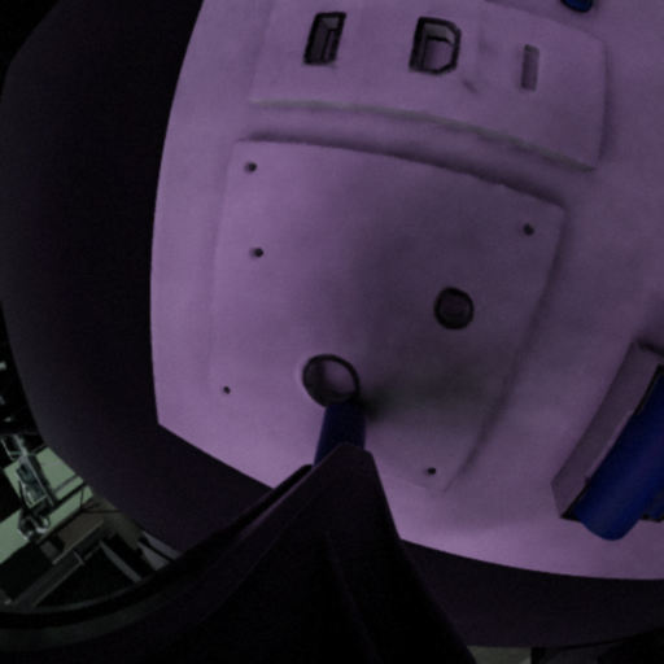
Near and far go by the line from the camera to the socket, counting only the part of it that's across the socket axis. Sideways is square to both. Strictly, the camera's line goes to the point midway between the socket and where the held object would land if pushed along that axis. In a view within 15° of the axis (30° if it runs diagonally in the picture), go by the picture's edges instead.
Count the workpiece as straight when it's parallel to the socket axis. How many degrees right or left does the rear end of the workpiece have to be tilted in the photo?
16° left.

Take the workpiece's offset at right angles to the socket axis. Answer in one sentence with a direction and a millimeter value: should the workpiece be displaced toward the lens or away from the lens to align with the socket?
It should be displaced 6.7 mm toward the lens.

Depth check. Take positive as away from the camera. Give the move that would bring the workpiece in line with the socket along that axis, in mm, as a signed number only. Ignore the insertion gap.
-6.7

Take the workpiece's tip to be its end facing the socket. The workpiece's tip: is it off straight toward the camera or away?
Toward, by 4°.

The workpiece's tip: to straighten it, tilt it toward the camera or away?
Away, by 4°.

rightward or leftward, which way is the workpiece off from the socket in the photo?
rightward

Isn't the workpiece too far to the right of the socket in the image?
Yes

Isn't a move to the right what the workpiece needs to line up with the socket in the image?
No
